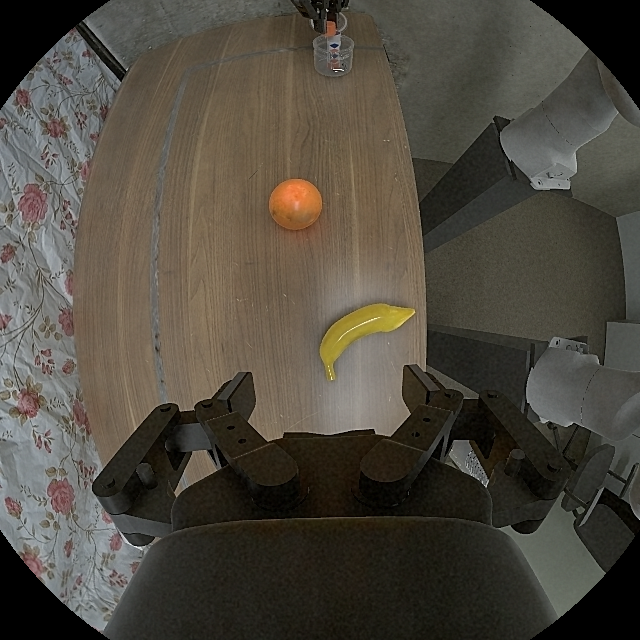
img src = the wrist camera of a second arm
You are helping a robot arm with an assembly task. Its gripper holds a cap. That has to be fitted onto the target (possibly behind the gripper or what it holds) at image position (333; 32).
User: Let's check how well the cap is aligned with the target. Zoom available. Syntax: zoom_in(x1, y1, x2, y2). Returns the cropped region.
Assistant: zoom_in(280, 0, 380, 100)
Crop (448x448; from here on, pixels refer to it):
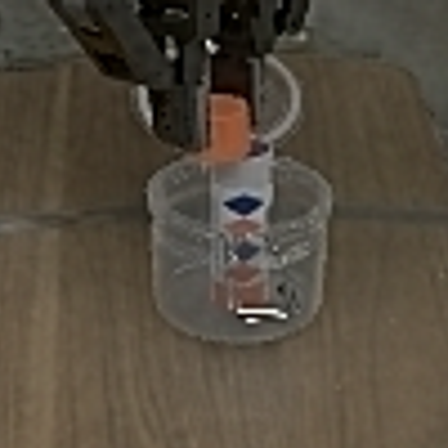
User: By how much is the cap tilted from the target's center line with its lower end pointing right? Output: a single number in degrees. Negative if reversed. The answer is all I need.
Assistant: +3
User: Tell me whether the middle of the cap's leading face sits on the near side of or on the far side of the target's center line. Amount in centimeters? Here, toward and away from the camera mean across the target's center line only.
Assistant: Hard to tell from this view: probably between 2.60 cm to the near side and 0.60 cm to the near side. A closer look or another angle would help.
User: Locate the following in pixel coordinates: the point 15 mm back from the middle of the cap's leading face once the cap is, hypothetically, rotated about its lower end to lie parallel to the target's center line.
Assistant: [216, 123]
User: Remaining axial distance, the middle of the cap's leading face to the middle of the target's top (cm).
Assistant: Unclear at this size: probably 0.00 to 2.30 cm. A closer look would settle it.
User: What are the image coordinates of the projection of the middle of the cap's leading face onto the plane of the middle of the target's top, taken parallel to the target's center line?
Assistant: [216, 158]
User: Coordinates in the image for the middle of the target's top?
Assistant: [241, 146]
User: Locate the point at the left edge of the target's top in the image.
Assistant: [211, 146]
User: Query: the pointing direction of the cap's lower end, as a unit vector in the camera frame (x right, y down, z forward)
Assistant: [0.07, -0.02, 1.00]
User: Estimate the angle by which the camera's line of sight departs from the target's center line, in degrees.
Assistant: 60
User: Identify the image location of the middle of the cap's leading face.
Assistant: [216, 149]
